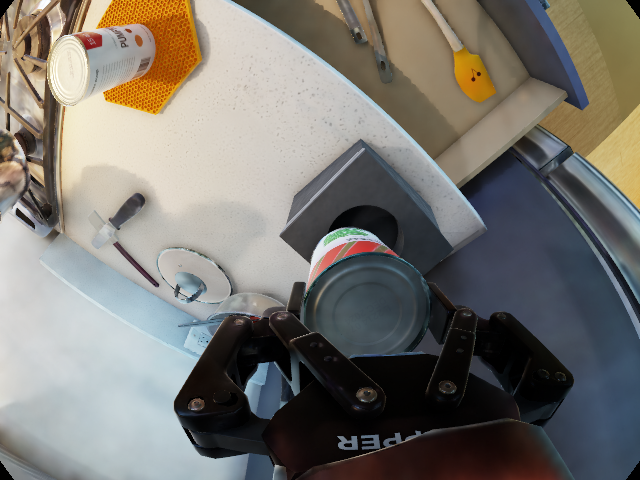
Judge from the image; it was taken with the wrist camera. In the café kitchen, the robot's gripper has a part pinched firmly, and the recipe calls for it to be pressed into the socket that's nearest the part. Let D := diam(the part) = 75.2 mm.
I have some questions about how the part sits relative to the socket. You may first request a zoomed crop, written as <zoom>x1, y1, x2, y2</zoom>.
<zoom>230, 150, 470, 390</zoom>
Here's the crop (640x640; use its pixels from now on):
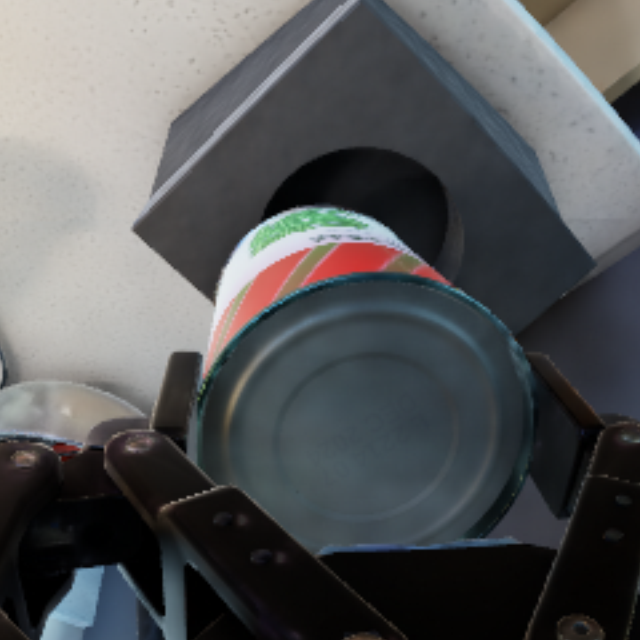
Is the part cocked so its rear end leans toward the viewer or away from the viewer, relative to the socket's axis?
Toward
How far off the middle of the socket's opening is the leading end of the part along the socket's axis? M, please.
Can't tell exactly at this size: about 0.0170 to 0.0450 m. A closer look would help.
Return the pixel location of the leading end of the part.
(319, 309)
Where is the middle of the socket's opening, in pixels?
(361, 249)
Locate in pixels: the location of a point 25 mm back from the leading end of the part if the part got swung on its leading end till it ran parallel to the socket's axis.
(321, 343)
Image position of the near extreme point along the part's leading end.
(302, 206)
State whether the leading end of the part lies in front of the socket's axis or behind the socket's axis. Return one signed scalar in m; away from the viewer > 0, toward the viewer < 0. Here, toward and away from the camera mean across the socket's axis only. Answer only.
0.0102
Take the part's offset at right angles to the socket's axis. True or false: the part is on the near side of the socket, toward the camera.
False
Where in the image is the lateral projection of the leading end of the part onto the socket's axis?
(367, 276)
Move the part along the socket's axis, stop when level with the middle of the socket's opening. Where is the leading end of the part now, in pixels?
(318, 279)
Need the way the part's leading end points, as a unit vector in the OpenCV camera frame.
[0.01, -0.17, 0.99]
